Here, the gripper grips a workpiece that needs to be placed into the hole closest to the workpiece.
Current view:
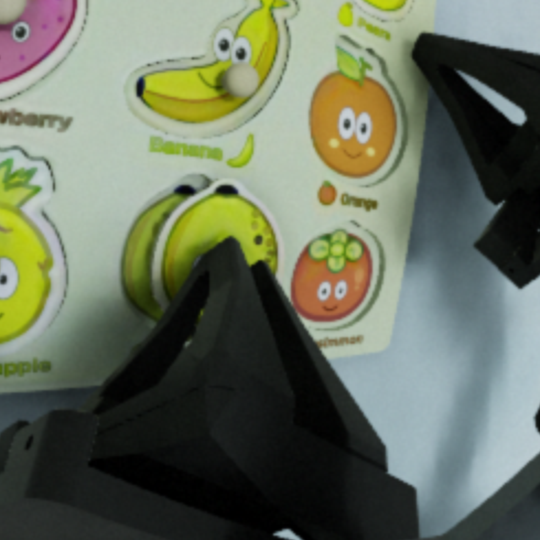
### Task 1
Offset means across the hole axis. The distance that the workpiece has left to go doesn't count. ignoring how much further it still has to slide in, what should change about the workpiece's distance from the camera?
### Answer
make it closer

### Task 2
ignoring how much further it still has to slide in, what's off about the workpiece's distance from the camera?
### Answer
it's too far

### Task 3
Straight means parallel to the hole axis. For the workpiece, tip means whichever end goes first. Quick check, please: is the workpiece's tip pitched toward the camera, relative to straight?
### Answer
No

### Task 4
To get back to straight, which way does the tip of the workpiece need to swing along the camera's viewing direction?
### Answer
Toward the camera
